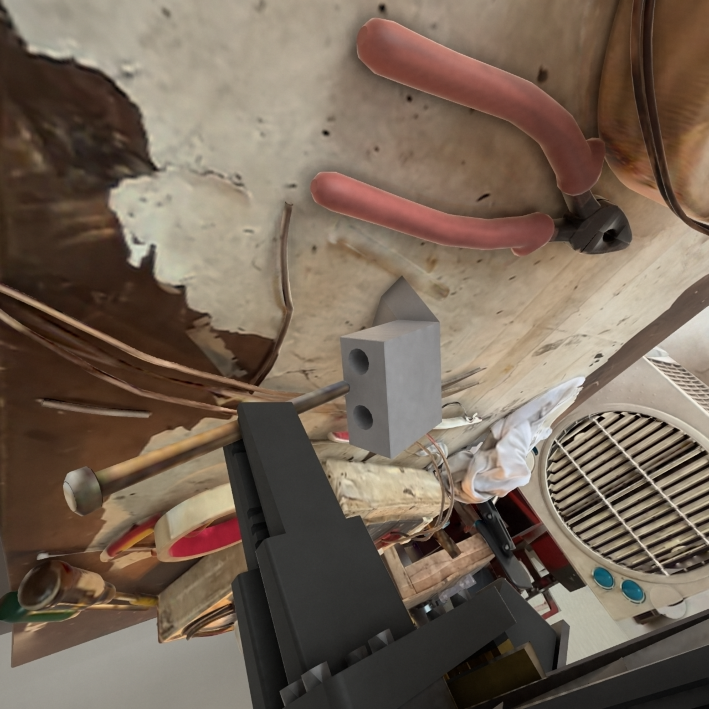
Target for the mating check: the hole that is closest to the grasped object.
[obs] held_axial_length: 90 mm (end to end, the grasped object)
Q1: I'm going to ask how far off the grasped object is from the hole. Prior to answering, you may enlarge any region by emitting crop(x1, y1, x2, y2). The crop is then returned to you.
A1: crop(280, 320, 380, 420)
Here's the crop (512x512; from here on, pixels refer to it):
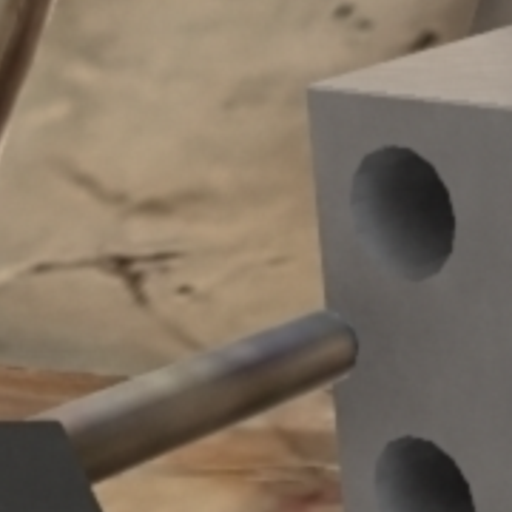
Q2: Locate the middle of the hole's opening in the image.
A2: (401, 213)
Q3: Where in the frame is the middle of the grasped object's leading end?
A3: (337, 342)
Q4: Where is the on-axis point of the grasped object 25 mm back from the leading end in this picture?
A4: (103, 435)
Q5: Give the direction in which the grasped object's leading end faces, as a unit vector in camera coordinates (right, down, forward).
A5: [0.59, -0.17, 0.79]
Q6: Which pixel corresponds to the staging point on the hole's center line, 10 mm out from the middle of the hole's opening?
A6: (312, 247)
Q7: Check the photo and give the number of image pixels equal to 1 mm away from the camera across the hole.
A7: 9.4
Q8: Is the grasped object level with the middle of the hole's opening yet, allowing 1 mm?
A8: No
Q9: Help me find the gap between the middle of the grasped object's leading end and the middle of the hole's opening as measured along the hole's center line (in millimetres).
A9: 8 mm
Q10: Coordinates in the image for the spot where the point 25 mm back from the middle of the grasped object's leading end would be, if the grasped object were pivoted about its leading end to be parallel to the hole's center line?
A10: (81, 454)
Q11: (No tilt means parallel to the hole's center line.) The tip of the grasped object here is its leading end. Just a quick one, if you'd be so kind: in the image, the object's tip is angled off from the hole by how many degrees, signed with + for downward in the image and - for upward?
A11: +2°
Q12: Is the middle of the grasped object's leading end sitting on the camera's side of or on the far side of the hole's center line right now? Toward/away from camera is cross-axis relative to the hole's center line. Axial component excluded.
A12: Far side
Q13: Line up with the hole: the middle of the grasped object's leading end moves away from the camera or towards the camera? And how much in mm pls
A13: Towards, 4 mm
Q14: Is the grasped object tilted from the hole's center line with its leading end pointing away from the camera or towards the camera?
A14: Away
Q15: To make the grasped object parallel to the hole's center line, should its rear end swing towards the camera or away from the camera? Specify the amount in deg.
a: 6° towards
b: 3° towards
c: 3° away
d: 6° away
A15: d
